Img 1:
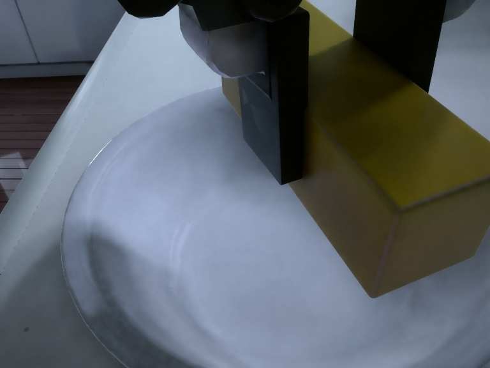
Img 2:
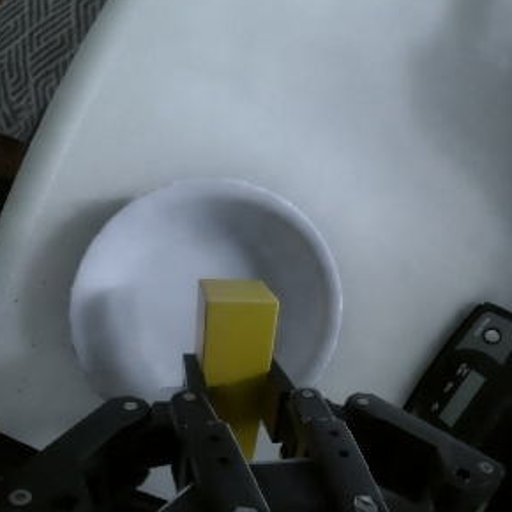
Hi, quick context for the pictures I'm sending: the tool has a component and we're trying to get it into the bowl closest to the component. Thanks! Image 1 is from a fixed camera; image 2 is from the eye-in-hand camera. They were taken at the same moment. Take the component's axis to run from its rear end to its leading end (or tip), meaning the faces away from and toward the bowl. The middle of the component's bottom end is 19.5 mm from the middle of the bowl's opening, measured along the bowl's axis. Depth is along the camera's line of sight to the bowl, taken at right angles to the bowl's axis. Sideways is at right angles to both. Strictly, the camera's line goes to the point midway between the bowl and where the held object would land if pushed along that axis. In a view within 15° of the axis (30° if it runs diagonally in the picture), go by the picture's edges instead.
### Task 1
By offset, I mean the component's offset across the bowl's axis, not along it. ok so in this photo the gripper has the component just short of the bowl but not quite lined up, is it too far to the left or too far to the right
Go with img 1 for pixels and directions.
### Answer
too far to the right
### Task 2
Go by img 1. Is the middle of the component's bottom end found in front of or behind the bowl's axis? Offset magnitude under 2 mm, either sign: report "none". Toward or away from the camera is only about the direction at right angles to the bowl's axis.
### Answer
In front
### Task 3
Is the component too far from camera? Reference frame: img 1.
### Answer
No
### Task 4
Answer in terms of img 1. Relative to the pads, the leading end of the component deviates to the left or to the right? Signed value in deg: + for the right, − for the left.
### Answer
-1
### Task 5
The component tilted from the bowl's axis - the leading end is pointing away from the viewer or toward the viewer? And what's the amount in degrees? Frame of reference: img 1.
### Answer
Away, 2°
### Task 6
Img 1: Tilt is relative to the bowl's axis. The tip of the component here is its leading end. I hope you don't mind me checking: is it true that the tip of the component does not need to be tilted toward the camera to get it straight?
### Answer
No
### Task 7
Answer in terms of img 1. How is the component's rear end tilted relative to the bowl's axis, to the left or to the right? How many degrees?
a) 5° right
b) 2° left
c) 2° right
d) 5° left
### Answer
c
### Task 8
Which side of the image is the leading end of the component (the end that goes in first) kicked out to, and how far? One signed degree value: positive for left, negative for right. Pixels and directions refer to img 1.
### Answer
2°
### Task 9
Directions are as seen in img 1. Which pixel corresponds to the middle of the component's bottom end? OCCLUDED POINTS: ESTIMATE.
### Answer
(324, 160)
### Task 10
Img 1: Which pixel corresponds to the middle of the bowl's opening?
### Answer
(289, 187)
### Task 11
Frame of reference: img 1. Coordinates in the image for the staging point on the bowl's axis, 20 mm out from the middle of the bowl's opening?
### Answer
(291, 135)
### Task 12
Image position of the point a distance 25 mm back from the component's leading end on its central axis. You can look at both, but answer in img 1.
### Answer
(335, 77)
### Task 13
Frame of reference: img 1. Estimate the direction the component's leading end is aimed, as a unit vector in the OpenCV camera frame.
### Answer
[0.02, 0.72, 0.70]
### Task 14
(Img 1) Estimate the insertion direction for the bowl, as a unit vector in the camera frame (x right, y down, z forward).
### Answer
[0.04, 0.74, 0.67]
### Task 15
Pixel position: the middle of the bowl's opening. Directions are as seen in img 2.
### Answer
(211, 324)
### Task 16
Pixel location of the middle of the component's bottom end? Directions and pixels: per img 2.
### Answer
(222, 366)
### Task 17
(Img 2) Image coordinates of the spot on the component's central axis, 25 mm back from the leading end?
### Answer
(232, 397)
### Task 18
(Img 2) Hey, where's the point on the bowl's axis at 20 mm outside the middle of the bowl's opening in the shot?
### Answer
(218, 339)
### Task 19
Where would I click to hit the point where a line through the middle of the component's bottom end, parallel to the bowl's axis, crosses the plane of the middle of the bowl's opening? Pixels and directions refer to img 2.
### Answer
(216, 349)
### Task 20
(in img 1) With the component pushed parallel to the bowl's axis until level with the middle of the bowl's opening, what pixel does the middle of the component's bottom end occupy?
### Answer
(319, 212)
